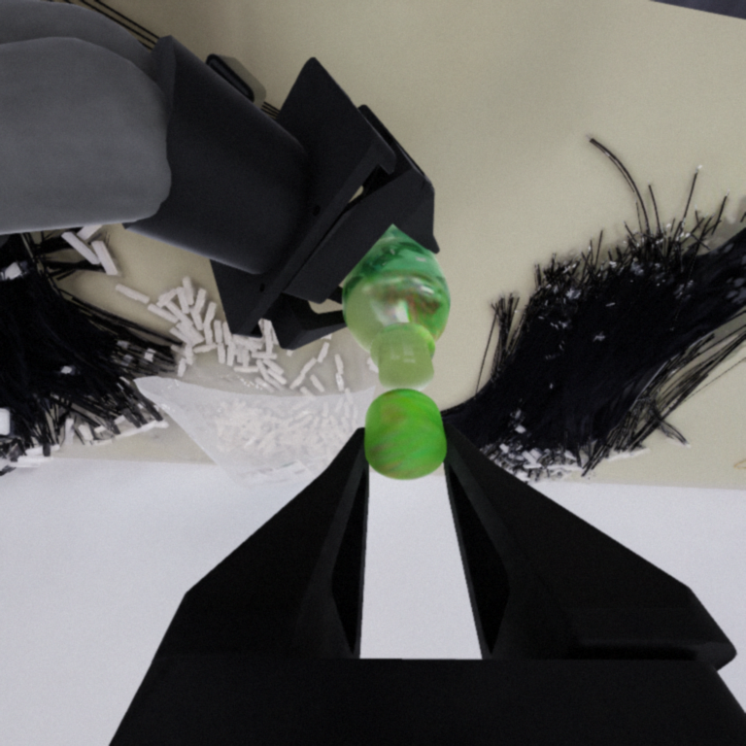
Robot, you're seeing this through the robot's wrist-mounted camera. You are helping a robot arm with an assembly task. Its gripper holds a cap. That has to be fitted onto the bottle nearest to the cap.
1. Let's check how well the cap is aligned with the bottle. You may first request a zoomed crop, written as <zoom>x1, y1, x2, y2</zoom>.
<zoom>330, 330, 500, 500</zoom>
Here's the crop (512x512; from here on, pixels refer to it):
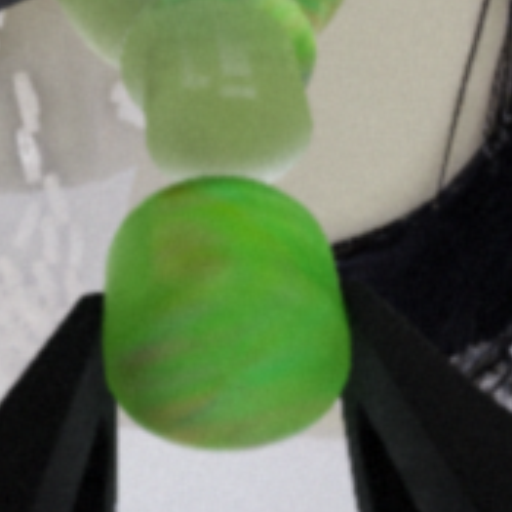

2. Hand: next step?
Tilt the cap's rear end 11.9° further from the camera, pivoting on its leading end. Move the cap 0.0038 m to the right and 0.0060 m nearer to the camera. Then push it straight on.

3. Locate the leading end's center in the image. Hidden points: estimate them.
[217, 266]

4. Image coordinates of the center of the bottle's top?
[229, 136]

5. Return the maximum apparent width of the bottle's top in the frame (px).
168

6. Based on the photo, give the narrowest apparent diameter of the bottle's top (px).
122

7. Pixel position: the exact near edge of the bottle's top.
[222, 70]

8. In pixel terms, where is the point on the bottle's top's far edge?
[235, 194]

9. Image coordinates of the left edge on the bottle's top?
[145, 146]

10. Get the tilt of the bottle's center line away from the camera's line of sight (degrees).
42.7

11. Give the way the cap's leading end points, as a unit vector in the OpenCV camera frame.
[0.03, -0.50, 0.87]

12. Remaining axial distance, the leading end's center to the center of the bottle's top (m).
0.0189 m

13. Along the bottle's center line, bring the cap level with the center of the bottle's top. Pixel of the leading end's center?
[207, 168]

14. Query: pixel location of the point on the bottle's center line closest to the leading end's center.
[242, 234]

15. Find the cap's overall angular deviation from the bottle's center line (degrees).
11.9

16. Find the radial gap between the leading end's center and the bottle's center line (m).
0.0071
